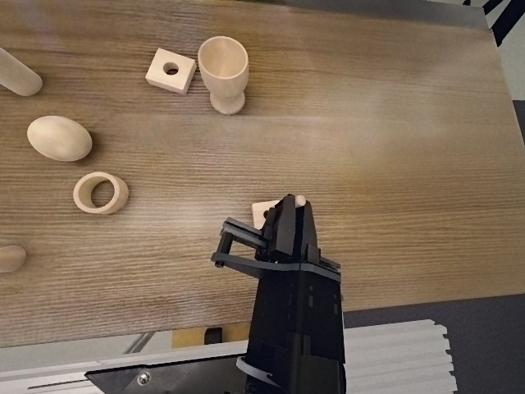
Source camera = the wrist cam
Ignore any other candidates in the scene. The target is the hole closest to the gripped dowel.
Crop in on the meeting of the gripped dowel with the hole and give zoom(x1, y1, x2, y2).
zoom(220, 160, 320, 260)
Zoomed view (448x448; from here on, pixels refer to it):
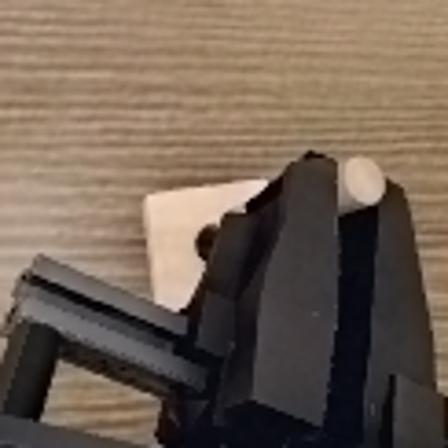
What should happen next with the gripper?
Tilt the gripped dowel's rear end 18 degrees left and 6 degrees down in the image, pivoting on its leading end. Move the gripped dowel 3.5 mm left and 3.5 mm down in the image. Then push it straight in.
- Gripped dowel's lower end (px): (234, 227)
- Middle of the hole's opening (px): (216, 244)
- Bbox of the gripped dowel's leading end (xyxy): [216, 209, 251, 247]
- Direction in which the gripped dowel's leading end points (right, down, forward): [-0.42, 0.25, 0.87]
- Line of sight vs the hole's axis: 9 degrees
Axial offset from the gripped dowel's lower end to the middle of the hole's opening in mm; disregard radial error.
Can't tell exactly from nearly end-on: roughly 0 to 10 mm. A look from the side would help.
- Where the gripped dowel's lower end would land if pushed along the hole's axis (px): (231, 229)
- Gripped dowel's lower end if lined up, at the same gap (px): (219, 243)
